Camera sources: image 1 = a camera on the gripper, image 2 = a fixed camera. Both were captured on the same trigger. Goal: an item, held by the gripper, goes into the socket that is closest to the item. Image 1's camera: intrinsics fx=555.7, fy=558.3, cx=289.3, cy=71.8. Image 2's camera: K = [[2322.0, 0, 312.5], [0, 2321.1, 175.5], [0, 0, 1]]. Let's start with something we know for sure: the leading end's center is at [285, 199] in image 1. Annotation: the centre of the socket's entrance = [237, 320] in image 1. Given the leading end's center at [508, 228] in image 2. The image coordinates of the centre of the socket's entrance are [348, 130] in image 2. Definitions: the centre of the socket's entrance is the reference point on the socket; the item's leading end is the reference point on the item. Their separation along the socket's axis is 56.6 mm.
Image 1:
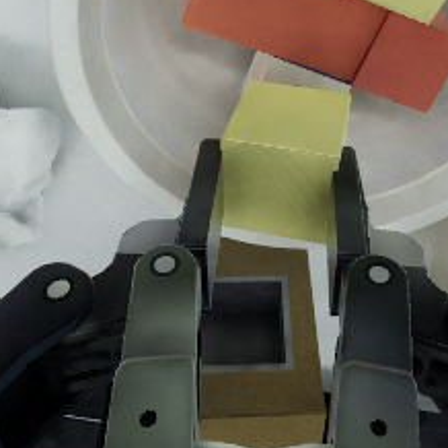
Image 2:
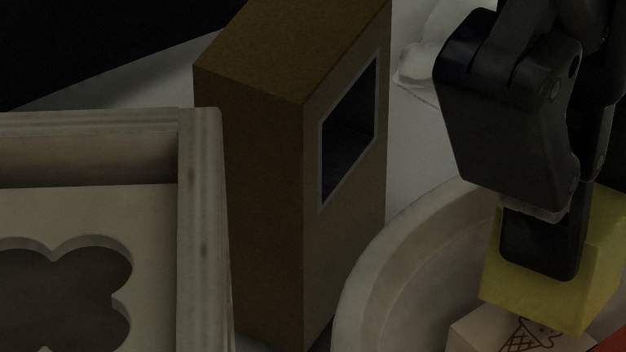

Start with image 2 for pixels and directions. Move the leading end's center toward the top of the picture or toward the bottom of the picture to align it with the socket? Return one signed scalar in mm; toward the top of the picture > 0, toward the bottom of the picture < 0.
10
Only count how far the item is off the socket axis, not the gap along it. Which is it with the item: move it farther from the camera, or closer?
Move it farther from the camera, 10 mm.
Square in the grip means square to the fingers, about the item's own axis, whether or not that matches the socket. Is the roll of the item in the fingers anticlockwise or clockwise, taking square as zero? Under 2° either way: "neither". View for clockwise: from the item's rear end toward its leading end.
clockwise
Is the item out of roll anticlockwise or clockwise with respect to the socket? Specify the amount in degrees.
clockwise, 15°
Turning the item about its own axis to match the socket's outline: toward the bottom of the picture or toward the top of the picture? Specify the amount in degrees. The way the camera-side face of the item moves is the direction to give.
down, 15°
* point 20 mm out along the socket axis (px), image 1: [237, 281]
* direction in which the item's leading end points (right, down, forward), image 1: [-0.05, 0.87, 0.50]
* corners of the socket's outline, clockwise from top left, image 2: [376, 55], [374, 137], [321, 205], [322, 123]
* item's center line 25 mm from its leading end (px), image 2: [592, 261]
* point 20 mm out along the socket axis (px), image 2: [411, 154]
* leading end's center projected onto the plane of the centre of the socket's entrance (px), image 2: [325, 158]
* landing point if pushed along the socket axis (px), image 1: [277, 321]
